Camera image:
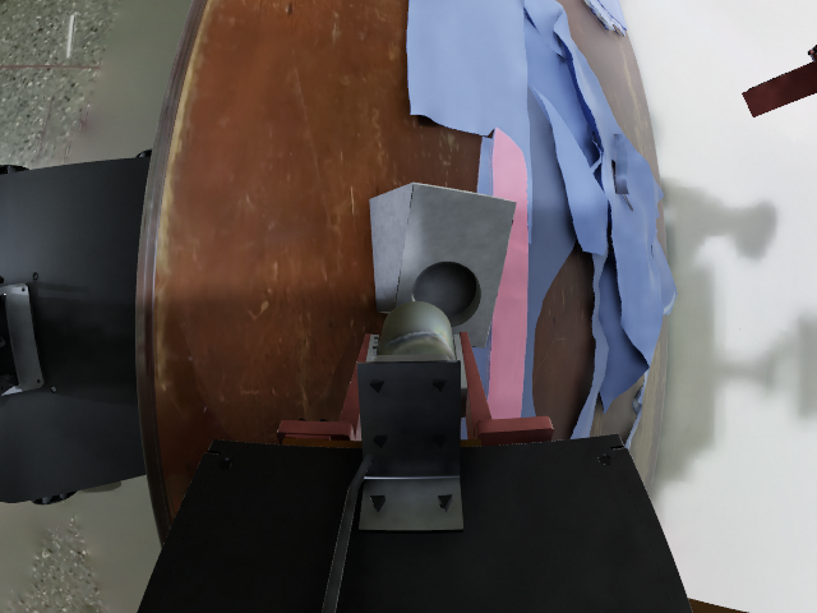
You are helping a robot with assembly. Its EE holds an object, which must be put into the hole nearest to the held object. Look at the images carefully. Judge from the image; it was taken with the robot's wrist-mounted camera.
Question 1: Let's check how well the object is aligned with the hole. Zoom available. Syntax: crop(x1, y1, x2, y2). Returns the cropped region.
crop(310, 190, 540, 420)
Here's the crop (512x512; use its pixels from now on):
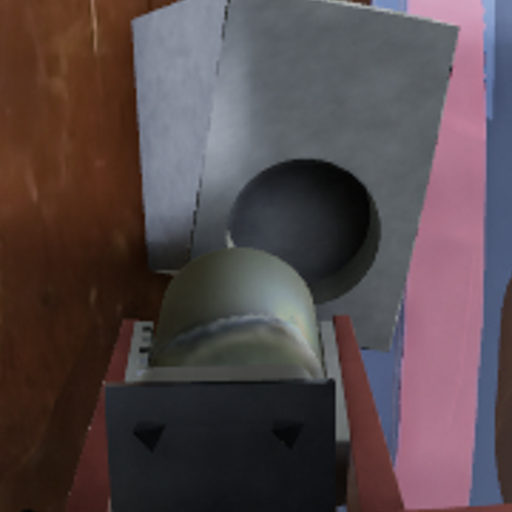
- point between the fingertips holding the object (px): [237, 354]
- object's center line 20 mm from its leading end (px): [237, 354]
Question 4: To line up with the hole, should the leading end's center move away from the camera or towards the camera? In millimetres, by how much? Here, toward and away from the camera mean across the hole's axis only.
towards, 17 mm
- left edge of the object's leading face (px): [162, 324]
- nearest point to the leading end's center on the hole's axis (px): [306, 243]
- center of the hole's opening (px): [304, 234]
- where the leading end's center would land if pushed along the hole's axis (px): [237, 305]
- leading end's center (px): [237, 316]
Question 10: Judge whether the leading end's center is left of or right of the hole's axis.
left
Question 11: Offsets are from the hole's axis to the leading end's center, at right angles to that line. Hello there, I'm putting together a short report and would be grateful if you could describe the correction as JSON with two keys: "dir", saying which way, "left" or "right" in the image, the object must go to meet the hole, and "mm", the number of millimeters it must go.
{"dir": "right", "mm": 19}
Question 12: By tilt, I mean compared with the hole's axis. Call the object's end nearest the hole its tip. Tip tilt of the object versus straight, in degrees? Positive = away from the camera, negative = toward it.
-3°
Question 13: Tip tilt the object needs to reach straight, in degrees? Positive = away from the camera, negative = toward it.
+3°
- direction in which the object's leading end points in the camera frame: [0.02, -0.38, 0.92]
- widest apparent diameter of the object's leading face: 153 px
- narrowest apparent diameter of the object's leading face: 137 px
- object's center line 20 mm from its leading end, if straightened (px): [238, 350]
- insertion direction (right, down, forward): [0.01, -0.32, 0.95]
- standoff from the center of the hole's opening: 7 mm
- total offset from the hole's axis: 25 mm
